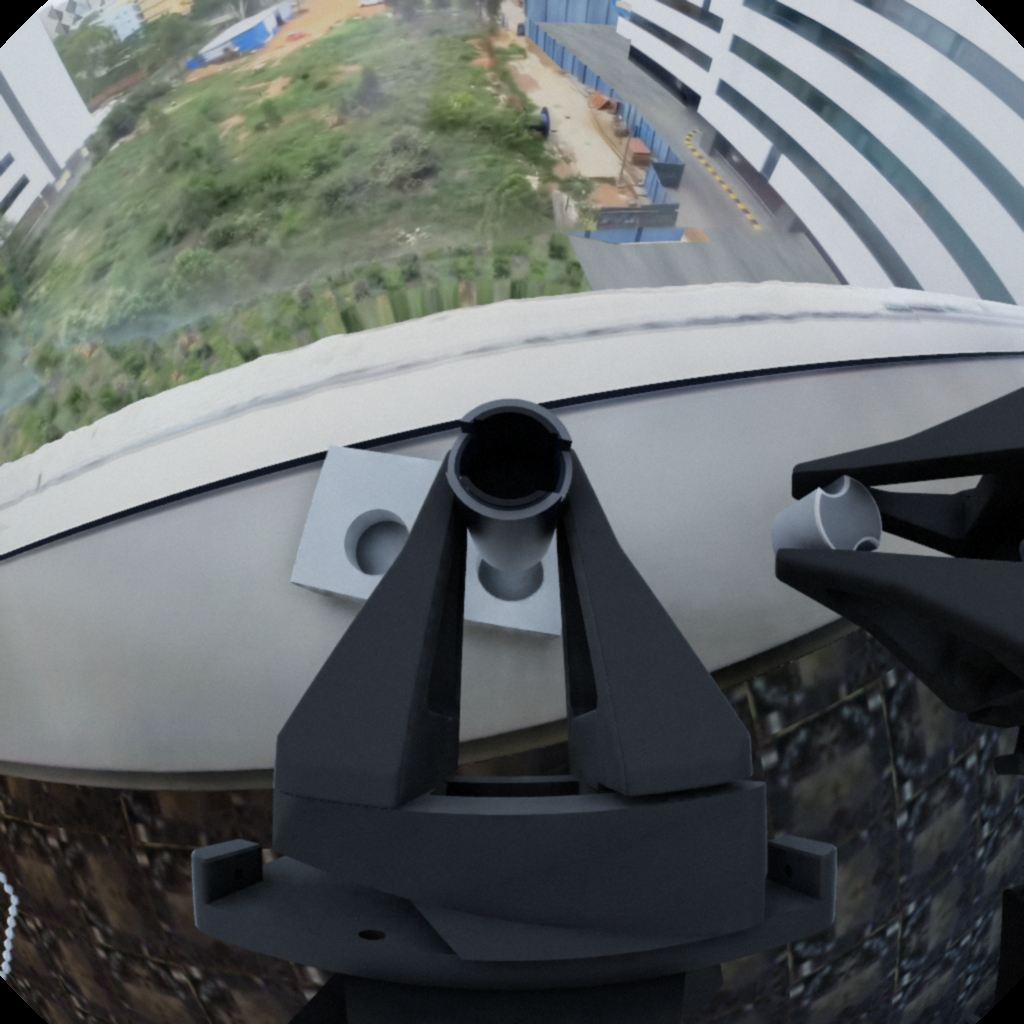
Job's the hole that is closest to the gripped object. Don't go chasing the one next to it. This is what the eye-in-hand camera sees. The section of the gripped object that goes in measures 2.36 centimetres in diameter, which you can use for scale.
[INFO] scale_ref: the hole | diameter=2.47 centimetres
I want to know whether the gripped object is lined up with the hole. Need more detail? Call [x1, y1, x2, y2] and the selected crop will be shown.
[350, 360, 640, 650]
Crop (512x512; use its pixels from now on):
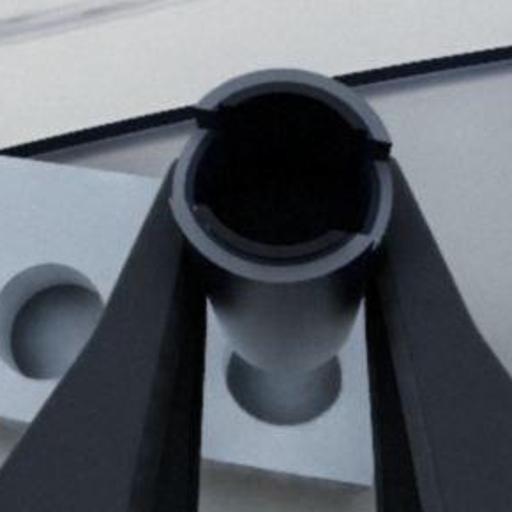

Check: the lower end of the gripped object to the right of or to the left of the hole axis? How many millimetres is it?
0 mm

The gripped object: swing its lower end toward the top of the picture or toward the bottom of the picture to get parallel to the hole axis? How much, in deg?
down, 2°

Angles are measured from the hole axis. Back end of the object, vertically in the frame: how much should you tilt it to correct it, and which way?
2°, up

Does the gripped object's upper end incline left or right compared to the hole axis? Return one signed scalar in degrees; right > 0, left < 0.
-1

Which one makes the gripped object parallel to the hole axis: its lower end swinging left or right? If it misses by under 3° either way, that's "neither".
neither

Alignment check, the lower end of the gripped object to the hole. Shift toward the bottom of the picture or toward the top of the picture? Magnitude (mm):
down, 5 mm

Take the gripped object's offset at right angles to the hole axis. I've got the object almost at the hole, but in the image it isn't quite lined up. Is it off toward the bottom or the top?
top

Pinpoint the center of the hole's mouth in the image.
(285, 363)

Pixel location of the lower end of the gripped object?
(286, 306)

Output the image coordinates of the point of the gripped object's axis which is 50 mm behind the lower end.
(282, 205)

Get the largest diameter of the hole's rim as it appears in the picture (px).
125 px

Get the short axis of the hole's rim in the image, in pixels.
122 px

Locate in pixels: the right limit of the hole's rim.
(347, 363)

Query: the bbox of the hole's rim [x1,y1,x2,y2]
[222, 303, 347, 425]

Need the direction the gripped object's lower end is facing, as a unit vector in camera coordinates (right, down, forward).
[0.01, 0.27, 0.96]

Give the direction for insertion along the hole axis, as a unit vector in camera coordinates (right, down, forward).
[-0.02, 0.31, 0.95]

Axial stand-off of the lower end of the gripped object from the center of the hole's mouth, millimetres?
Unclear from nearly end-on: about 17 to 34 mm. A side view would help.

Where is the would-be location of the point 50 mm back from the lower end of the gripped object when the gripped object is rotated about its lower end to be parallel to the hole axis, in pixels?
(294, 190)

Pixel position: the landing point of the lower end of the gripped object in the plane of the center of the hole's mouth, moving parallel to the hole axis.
(284, 338)
